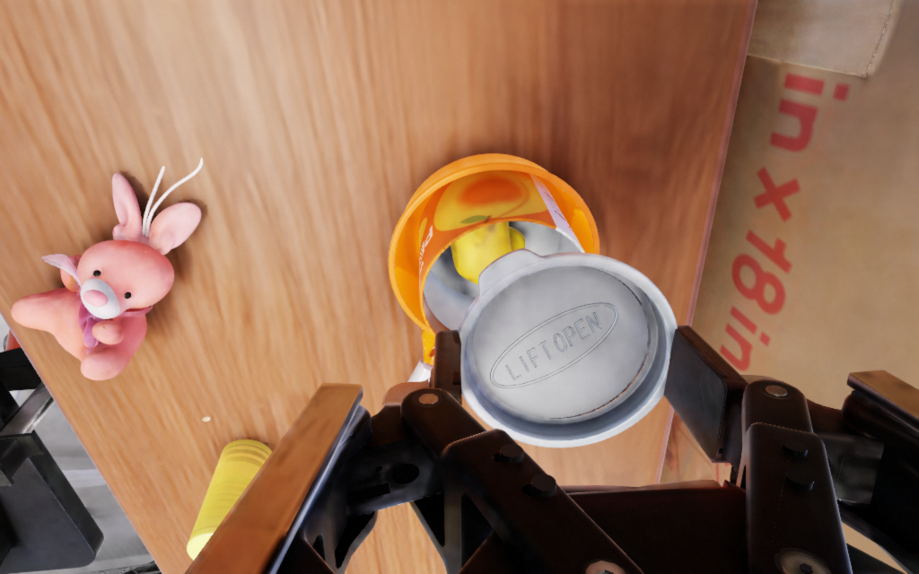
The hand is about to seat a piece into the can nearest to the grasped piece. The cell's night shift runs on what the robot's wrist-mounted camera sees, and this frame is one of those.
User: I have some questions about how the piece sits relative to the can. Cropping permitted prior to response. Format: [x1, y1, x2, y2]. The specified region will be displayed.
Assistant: [300, 100, 670, 470]
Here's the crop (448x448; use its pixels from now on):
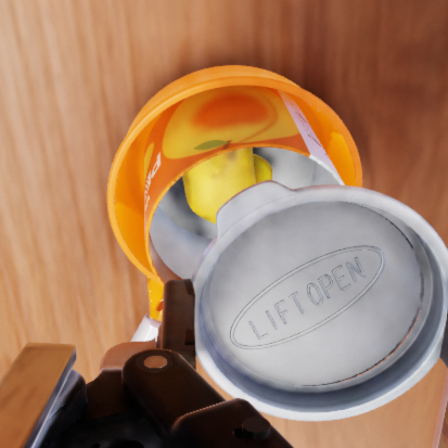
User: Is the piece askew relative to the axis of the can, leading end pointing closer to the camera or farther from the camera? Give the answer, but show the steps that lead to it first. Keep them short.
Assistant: If it were straight, the piece would be seen about 41° from end-on
It's seen about 32° from end-on
Its tail end leans 41 - 32 = 9° closer to the camera, so its leading end points farther from the camera
Final answer: farther
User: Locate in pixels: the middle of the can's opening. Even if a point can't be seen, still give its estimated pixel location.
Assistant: [250, 238]
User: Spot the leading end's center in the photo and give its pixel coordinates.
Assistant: [314, 296]
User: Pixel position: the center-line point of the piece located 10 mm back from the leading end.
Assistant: [322, 316]
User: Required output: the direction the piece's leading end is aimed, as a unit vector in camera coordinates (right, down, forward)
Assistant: [-0.01, -0.40, 0.92]
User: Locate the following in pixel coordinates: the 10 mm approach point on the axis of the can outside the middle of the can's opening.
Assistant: [256, 257]
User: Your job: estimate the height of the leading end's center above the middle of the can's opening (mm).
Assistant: 34.8
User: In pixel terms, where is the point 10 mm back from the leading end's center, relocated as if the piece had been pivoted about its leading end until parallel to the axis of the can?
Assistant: [324, 321]
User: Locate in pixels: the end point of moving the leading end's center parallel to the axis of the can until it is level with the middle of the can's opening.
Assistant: [288, 224]
